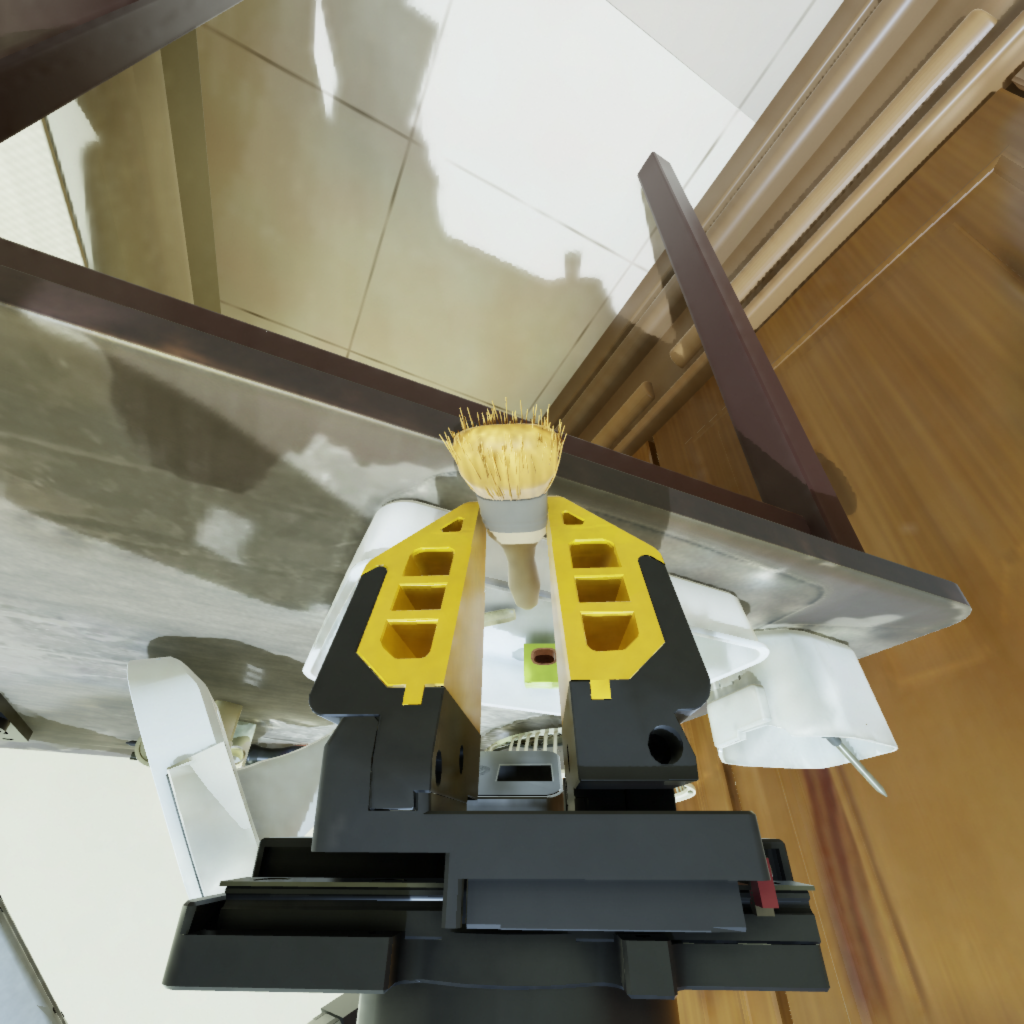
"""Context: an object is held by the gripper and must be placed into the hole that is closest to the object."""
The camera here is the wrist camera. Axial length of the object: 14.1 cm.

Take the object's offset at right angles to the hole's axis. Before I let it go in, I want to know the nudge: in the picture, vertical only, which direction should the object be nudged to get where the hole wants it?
Down

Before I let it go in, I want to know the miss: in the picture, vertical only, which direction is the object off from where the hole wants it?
Up

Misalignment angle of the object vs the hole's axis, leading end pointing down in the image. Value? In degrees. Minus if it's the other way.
1

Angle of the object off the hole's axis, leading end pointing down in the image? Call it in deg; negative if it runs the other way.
1

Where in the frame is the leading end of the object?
(527, 605)

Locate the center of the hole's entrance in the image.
(544, 656)

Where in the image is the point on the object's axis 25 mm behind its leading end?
(525, 589)

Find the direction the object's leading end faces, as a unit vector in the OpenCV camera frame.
[0.06, 0.43, 0.90]

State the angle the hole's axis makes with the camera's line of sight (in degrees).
9°

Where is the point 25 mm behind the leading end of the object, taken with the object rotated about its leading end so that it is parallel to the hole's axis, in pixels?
(525, 589)

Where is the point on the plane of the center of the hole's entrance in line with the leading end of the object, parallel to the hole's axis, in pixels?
(531, 652)
